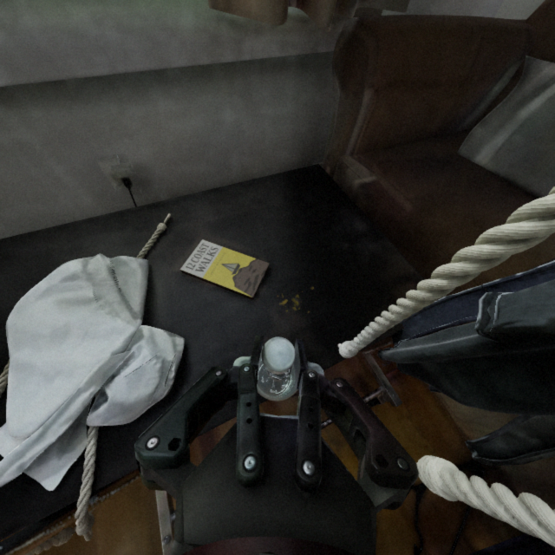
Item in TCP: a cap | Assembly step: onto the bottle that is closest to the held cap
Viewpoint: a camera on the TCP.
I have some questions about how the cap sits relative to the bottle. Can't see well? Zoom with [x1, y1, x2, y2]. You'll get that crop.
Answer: [230, 320, 330, 420]
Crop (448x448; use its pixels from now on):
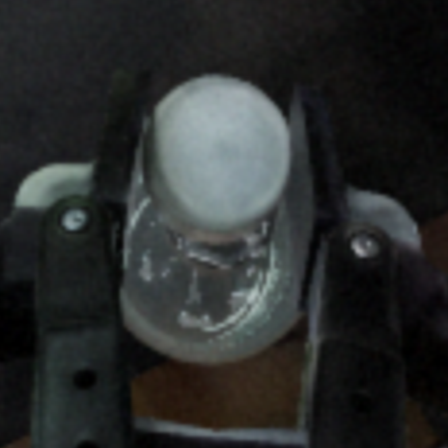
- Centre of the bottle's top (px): (223, 198)
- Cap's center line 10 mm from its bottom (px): (217, 151)
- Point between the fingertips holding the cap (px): (218, 113)
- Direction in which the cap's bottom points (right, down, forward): [-0.06, 0.58, 0.81]
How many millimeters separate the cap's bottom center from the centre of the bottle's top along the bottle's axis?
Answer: Unclear when looking along the axis: roughly 0 to 18 mm. A side view would settle it.
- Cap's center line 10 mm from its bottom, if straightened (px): (217, 157)
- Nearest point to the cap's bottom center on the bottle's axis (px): (223, 197)
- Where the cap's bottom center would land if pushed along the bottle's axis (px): (213, 166)
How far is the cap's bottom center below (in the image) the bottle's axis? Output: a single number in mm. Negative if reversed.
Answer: -6
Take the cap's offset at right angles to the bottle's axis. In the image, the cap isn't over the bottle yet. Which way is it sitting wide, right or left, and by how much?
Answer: Left, 2 mm
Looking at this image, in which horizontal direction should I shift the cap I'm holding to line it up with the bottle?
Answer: To the right.
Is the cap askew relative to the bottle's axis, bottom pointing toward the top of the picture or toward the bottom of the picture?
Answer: Down
